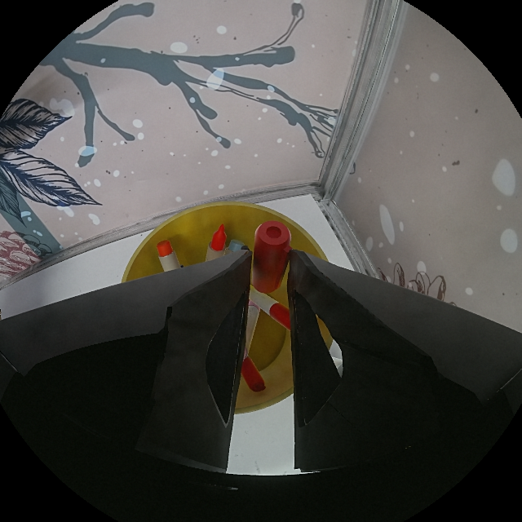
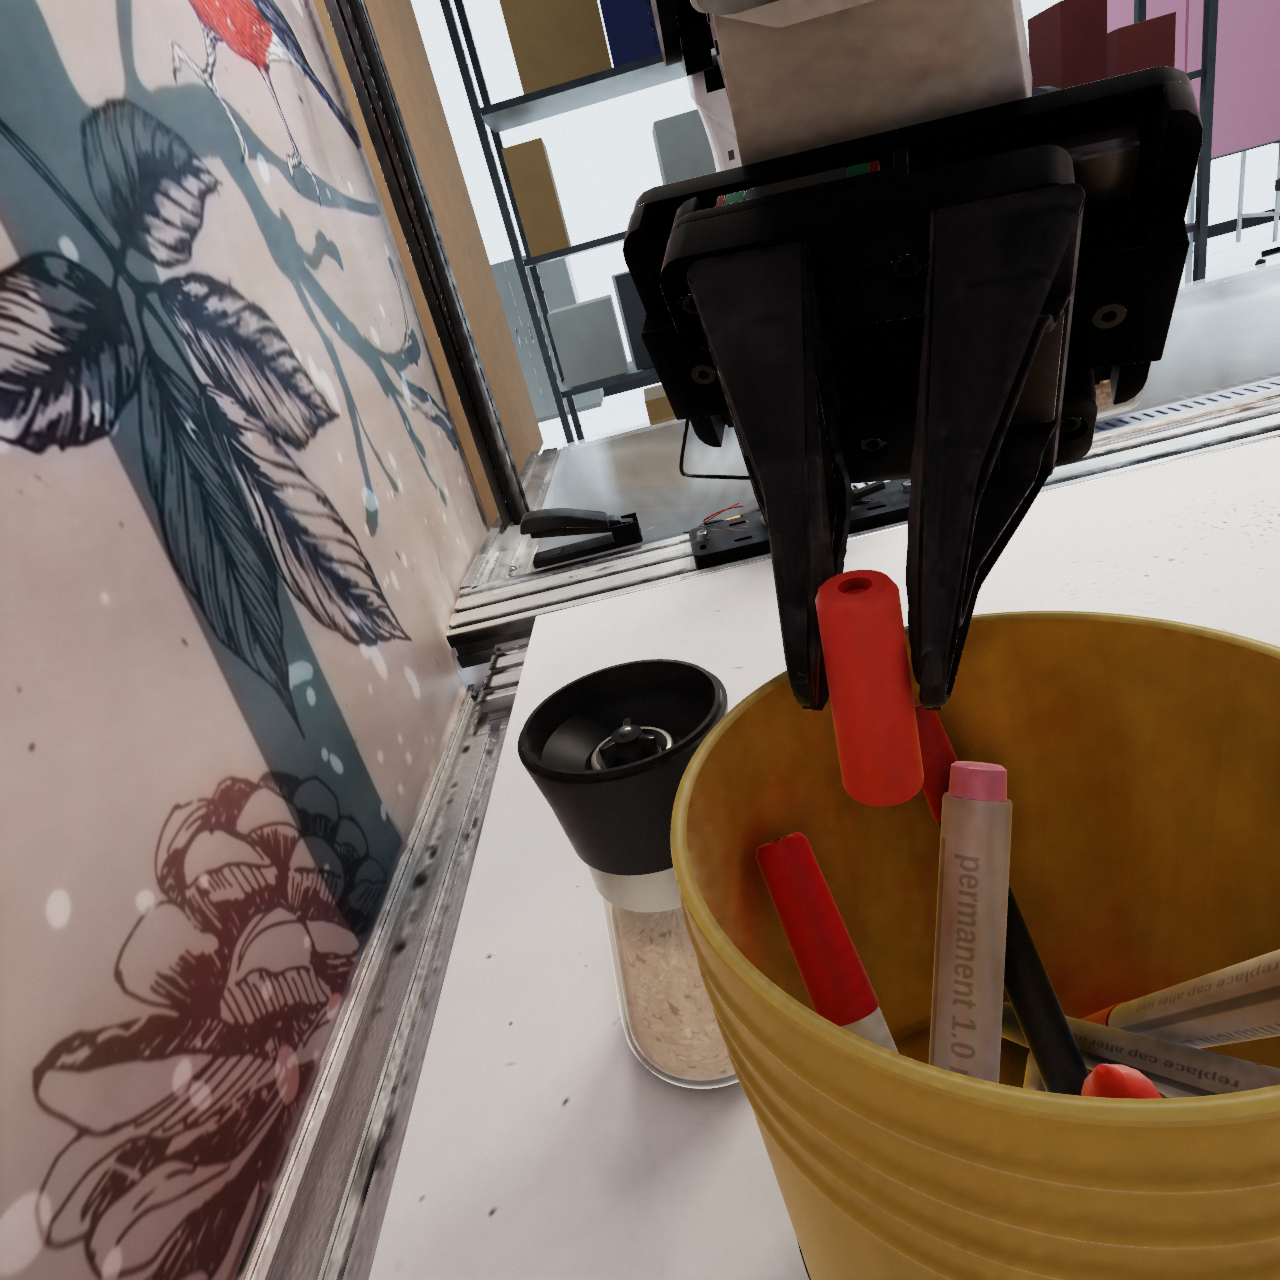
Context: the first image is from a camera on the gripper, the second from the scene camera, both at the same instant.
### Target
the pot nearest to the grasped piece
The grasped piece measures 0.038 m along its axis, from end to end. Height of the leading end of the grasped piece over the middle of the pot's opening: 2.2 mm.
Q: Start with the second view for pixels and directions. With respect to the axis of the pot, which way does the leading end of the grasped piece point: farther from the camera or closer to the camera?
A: farther

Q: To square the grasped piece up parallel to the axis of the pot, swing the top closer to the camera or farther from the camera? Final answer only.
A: farther

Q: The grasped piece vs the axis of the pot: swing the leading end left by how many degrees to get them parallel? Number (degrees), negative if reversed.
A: 0

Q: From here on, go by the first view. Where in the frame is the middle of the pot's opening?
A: (222, 290)

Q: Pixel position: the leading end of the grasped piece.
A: (265, 281)

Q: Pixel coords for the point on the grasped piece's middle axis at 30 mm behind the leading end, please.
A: (271, 245)

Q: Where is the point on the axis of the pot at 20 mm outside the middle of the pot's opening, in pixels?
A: (216, 273)

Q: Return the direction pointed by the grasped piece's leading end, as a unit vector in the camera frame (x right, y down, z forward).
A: [-0.05, 0.51, 0.86]

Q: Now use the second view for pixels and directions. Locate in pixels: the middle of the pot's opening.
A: (1015, 772)

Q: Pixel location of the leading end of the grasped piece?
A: (882, 780)

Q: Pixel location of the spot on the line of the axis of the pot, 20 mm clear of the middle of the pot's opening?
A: (1009, 669)

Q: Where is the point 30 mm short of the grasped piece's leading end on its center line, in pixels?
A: (861, 631)

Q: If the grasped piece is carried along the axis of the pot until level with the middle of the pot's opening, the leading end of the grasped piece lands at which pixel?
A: (884, 790)

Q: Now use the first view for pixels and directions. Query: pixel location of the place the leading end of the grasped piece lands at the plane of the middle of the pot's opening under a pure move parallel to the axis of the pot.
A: (265, 282)

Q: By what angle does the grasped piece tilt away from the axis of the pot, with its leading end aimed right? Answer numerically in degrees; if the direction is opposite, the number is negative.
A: 0

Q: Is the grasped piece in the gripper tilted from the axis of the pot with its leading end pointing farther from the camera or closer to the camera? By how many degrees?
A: closer, 3°

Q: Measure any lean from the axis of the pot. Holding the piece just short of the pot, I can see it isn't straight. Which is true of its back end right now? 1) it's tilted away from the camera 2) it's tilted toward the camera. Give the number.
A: 1
